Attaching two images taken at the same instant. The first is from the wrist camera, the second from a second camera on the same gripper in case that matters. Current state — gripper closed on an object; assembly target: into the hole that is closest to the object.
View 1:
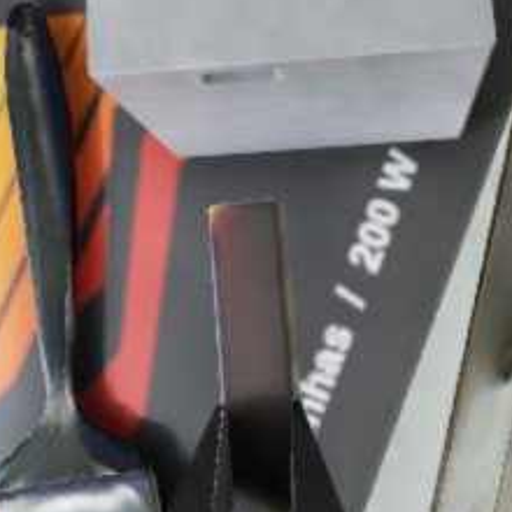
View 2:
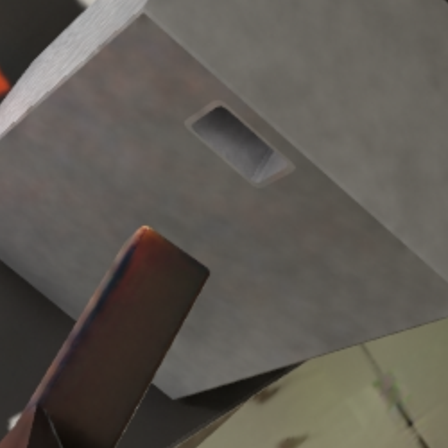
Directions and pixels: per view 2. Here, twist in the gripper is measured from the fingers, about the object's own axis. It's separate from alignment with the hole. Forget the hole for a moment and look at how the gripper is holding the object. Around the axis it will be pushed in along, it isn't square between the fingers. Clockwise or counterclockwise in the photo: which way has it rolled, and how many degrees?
counterclockwise, 8.4 degrees
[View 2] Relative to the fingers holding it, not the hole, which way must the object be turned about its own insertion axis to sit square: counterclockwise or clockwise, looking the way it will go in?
Clockwise
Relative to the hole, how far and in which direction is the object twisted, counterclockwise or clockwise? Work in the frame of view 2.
It's twisted 7.5° counterclockwise.
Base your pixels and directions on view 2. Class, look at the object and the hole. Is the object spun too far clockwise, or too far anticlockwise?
anticlockwise
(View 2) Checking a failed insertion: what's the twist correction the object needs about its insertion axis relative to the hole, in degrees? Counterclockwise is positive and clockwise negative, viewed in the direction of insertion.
-7.5°
